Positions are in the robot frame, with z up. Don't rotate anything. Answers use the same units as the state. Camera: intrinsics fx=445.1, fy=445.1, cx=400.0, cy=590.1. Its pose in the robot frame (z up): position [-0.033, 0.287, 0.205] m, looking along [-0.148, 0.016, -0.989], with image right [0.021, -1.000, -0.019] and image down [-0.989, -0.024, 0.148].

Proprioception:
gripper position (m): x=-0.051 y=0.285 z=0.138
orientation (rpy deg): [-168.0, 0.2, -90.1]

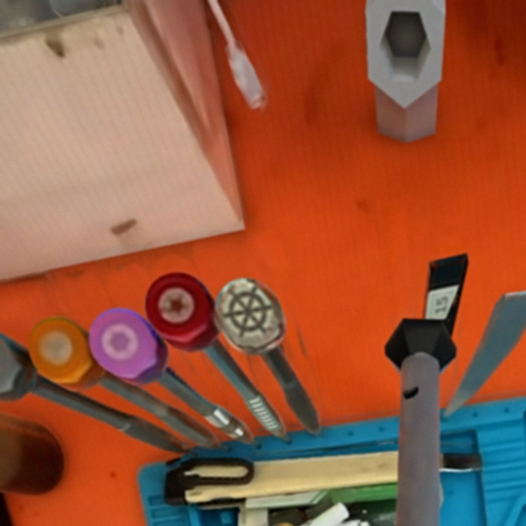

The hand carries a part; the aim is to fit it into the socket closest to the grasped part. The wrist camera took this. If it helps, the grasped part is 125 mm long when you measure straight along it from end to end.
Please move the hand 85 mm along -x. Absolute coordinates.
x=-0.136 y=0.285 z=0.138
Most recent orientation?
[-168.0, 0.2, -90.1]
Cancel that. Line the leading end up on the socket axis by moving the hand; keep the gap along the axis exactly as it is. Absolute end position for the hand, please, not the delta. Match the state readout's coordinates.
x=-0.051 y=0.292 z=0.138
